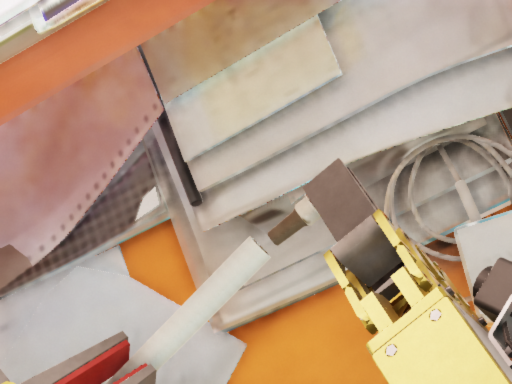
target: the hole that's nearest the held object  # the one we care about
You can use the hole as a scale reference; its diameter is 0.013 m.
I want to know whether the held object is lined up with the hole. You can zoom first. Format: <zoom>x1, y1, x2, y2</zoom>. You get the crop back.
<zoom>210, 170, 320, 280</zoom>
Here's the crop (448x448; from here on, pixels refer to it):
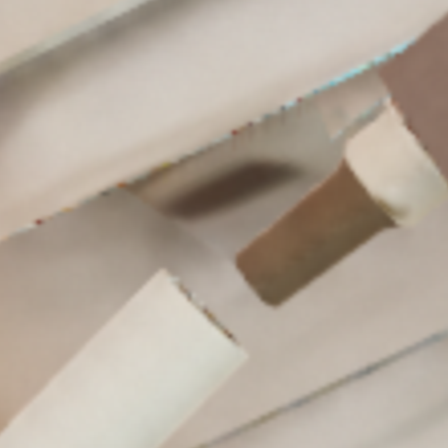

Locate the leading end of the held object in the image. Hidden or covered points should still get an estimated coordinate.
(252,284)

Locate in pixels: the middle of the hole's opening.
(205,312)

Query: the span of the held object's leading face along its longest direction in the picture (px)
68 px

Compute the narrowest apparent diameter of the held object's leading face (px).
9 px

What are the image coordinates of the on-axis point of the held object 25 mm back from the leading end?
(413,157)

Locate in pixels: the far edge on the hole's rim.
(207,310)

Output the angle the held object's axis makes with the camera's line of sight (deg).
82.2 degrees

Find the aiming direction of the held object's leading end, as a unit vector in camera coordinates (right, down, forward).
[-0.78, 0.62, 0.12]

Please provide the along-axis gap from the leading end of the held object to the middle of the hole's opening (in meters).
0.0064 m

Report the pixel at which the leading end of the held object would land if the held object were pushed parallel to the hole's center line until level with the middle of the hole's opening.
(215,321)

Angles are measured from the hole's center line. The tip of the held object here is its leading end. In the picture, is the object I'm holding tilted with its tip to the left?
Yes

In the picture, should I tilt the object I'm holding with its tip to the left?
No

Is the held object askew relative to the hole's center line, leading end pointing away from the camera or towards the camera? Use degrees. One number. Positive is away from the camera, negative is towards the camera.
+5.1

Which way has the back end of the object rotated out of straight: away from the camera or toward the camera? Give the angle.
Toward the camera, 5.1°

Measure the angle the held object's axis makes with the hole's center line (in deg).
8.7 degrees
